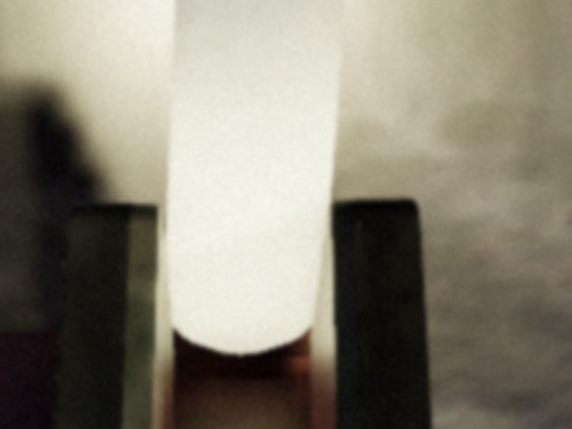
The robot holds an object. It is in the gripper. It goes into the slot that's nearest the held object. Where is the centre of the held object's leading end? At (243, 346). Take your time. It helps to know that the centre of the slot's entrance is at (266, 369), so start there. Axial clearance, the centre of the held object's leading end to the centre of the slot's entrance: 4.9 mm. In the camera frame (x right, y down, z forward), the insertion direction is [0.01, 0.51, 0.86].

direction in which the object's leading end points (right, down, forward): [0.00, 0.50, 0.86]
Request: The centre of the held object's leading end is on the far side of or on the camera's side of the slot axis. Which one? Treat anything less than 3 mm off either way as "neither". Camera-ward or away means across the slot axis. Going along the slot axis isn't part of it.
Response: neither
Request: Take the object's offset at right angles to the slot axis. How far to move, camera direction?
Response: 0.7 mm away from the camera.
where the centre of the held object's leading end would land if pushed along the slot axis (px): (243, 376)
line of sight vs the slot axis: 31 degrees
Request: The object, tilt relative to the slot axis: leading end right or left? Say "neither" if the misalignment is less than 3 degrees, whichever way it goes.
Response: neither
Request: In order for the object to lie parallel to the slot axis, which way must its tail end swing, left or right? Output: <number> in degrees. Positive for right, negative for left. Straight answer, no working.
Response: 0
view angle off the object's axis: 31 degrees
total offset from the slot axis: 2.1 mm
